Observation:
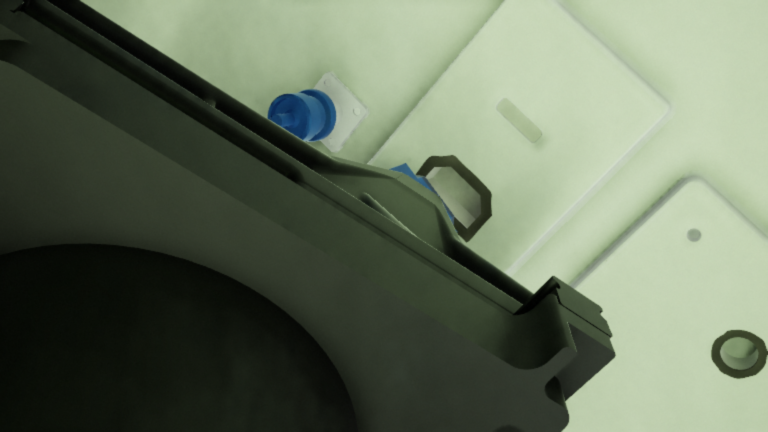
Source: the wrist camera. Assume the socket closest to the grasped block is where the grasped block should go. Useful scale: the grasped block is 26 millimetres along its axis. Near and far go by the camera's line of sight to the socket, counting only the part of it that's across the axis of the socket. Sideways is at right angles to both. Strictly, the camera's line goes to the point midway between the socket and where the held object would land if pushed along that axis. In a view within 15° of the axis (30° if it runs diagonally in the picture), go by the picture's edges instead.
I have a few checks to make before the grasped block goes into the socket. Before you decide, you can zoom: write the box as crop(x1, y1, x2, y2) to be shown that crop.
crop(360, 90, 500, 230)
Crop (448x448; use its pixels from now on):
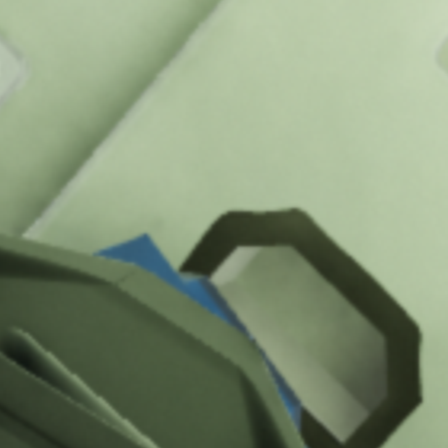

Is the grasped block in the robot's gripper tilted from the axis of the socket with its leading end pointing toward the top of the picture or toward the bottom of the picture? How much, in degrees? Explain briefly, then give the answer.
Leading end at [218, 368]
10 mm back along its center line: [173, 389]
If it were straight, that would be at [174, 390]
The difference has a component of 0.9 px toward the top of the picture
At about 12.88 px/mm, that's 0.9 / 12.88 = 0.1 mm
Its rear end leans asin(0.1 / 10) = 1° that way, so its leading end points toward the bottom of the picture
Answer: 1 deg down

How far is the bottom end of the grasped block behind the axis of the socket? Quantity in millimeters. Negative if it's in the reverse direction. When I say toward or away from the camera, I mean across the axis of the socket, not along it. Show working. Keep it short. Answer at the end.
Leading end at [218, 368], socket at [300, 332]
Gap along the axis ≈ 15.9 mm
Pushed straight in, it lands at [280, 336]
Its miss has a component of 20.1 px away from the viewer
Scale that way ≈ 10.89 px/mm
Offset = 20.1 / 10.89 = 1.8 mm
Answer: 1.8

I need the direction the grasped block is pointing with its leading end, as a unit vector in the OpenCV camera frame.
[0.39, -0.18, 0.90]

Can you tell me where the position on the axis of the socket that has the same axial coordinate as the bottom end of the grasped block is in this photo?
[239, 363]
